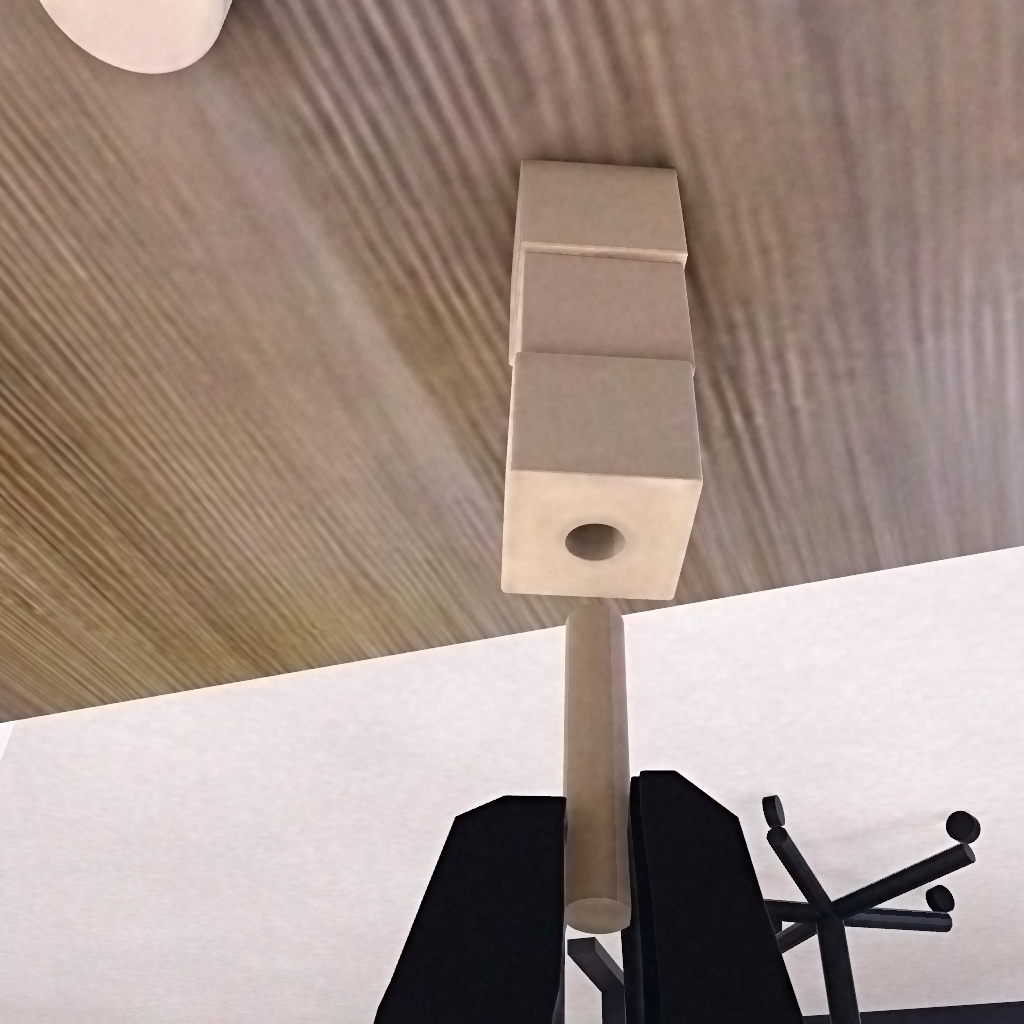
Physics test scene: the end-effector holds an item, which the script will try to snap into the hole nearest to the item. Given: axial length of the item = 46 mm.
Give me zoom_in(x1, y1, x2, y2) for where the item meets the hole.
zoom_in(380, 370, 780, 770)
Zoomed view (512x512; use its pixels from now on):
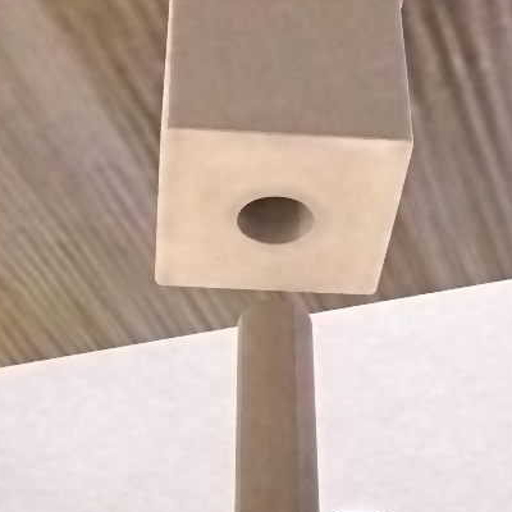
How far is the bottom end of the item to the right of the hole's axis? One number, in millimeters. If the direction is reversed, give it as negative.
0
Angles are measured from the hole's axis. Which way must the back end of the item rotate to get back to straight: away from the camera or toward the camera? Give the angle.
Away from the camera, 9°
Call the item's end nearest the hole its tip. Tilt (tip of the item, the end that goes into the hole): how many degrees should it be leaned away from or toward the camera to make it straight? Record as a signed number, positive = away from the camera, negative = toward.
-9°
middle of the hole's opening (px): (275, 221)
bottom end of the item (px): (274, 323)
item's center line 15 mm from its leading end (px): (276, 425)
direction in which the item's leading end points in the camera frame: [0.05, -0.66, 0.75]
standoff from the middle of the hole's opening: 15 mm
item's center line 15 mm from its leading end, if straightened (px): (278, 437)
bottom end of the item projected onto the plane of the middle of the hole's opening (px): (271, 220)
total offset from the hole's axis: 1 mm
